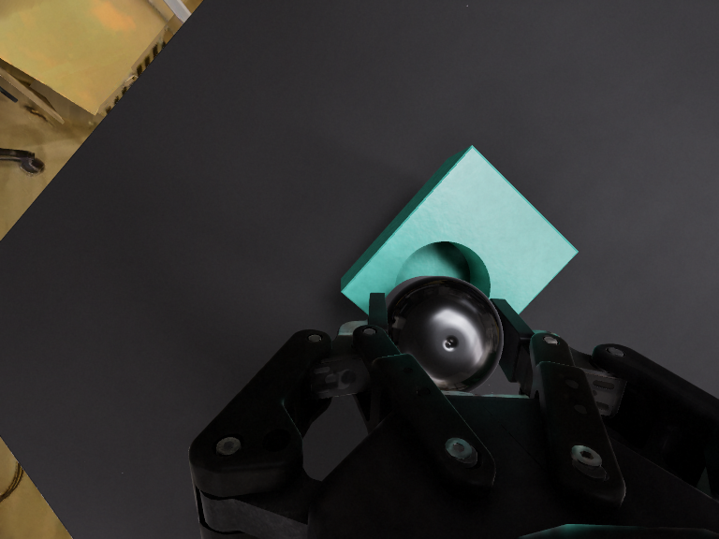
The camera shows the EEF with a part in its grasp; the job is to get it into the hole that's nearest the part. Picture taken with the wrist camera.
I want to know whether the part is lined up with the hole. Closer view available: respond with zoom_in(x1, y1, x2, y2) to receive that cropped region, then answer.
zoom_in(290, 190, 530, 430)
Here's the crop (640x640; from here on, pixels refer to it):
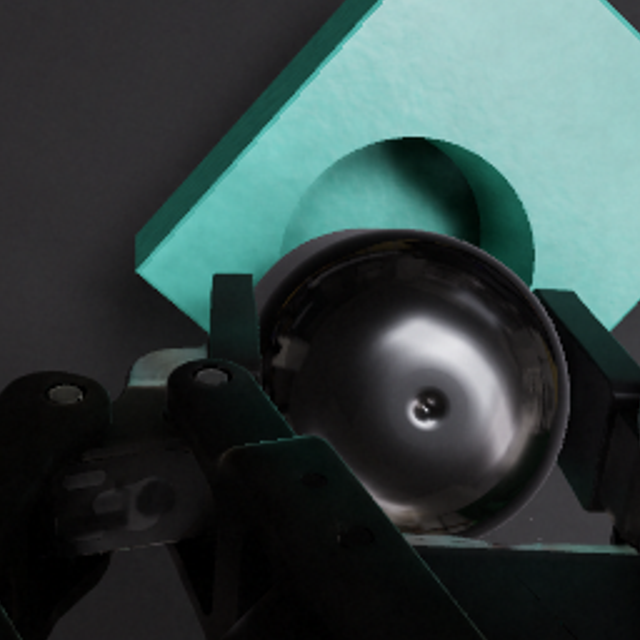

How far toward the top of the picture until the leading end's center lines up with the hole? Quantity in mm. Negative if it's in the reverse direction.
17

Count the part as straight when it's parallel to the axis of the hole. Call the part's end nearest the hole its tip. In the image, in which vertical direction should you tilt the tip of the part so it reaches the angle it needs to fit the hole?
Up

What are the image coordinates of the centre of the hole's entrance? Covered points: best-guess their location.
(407, 265)

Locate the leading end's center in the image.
(365, 359)

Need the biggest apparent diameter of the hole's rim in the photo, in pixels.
260

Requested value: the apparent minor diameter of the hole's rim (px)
246

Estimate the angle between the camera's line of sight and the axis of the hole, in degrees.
20

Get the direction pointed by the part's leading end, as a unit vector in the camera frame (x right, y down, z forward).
[0.03, 0.03, 1.00]

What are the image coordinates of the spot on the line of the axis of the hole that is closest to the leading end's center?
(419, 274)

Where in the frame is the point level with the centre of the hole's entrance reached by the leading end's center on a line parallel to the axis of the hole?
(356, 347)

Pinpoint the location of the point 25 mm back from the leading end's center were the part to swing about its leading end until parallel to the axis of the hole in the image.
(400, 403)

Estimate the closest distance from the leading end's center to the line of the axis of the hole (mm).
20
